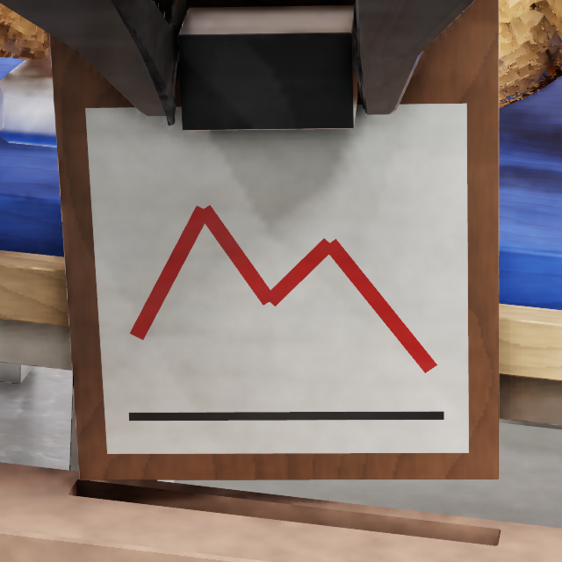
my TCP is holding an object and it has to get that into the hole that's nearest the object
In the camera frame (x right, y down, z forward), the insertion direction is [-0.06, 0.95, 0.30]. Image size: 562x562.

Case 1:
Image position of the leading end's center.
(289, 474)
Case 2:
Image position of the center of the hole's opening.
(283, 512)
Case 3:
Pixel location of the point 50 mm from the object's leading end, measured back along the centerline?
(279, 191)
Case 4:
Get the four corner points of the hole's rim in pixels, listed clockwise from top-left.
(77, 479), (501, 529), (497, 546), (67, 495)
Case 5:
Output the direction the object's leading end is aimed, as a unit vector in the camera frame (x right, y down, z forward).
[0.03, 0.93, 0.36]
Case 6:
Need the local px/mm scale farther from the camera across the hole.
2.3
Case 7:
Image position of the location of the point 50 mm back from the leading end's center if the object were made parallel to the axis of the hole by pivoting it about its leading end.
(308, 186)
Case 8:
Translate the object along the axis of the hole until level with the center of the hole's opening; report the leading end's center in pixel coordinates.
(286, 505)
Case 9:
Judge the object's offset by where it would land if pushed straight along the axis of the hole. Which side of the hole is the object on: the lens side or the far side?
the far side
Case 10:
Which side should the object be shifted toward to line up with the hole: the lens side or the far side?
the lens side
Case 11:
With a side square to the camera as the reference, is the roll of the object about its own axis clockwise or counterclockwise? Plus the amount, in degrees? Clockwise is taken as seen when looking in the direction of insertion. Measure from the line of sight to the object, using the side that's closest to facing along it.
clockwise, 4°
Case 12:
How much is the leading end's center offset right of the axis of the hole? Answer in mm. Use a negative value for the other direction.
+0.5
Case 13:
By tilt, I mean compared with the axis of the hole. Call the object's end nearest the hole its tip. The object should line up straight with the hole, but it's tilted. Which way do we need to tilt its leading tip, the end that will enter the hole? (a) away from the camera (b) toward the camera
b
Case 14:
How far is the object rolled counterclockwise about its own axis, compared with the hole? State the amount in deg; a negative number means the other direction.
+6
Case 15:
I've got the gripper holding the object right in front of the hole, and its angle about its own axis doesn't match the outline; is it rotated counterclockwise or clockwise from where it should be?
It's rotated 6° counterclockwise from where it should be.
